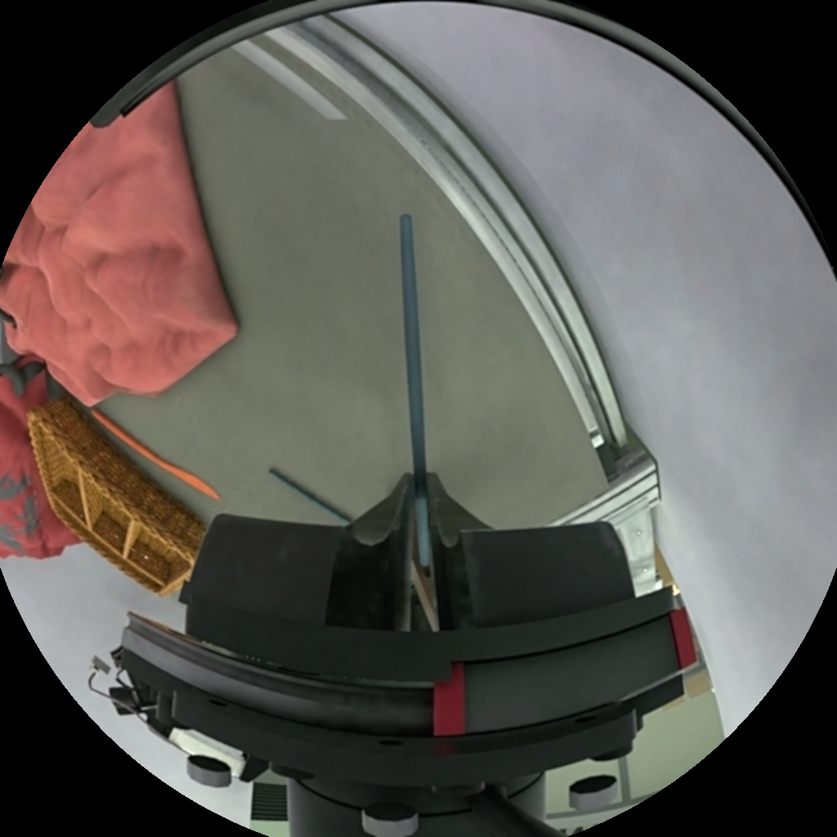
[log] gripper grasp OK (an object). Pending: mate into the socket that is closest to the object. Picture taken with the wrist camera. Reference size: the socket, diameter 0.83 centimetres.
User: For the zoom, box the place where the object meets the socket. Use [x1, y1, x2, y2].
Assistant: [370, 500, 470, 600]
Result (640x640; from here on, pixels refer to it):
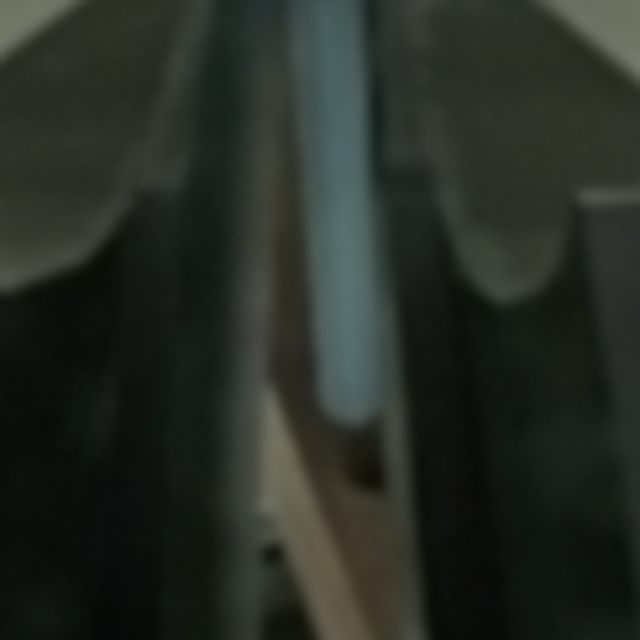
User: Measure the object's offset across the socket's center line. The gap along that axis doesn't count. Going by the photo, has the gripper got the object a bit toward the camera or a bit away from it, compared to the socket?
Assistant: A bit away from the camera, 6.1 mm.
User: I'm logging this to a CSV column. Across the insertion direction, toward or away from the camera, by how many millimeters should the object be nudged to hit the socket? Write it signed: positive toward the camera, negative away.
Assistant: 6.1
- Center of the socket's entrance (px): (376, 460)
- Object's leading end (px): (353, 399)
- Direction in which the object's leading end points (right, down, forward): [0.04, 0.82, 0.58]
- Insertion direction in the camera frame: [0.04, 0.82, 0.57]
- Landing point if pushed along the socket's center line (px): (354, 412)
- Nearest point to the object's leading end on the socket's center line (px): (376, 448)
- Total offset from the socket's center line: 6.5 mm
